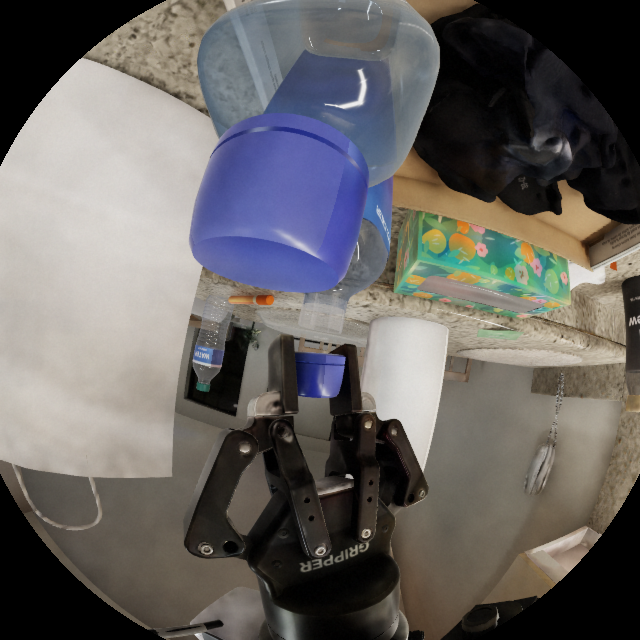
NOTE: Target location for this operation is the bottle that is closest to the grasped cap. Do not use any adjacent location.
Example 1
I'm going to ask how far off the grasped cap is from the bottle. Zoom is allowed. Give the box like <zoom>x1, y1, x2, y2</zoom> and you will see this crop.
<zoom>260, 280, 370, 390</zoom>
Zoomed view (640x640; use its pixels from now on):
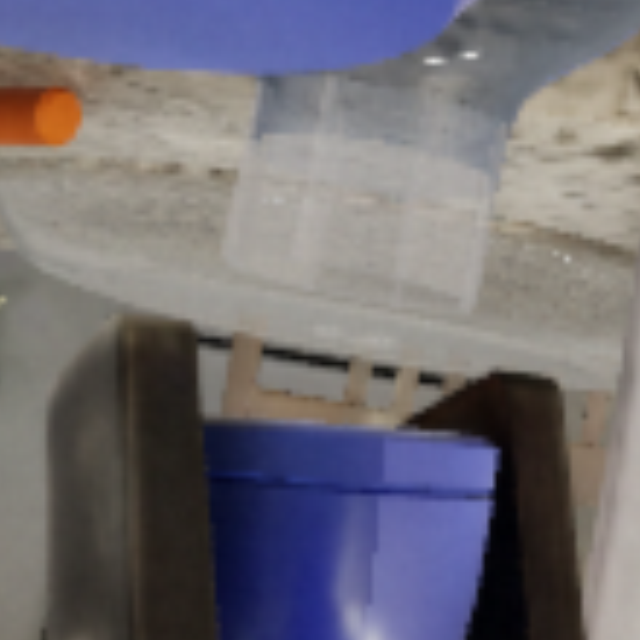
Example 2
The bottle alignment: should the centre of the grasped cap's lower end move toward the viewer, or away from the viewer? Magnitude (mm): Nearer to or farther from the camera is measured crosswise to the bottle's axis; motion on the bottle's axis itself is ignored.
Unclear from this view: somewhere between 5 mm away and 25 mm away. I'd look again from closer, or from another side.
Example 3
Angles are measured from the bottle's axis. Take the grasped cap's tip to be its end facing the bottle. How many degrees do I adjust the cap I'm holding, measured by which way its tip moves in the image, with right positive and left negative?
7°
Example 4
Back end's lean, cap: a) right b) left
a
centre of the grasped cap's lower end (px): [323, 427]
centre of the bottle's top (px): [350, 284]
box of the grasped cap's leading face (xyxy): [149, 412, 498, 439]
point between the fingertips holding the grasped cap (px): [302, 379]
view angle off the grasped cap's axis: 88°
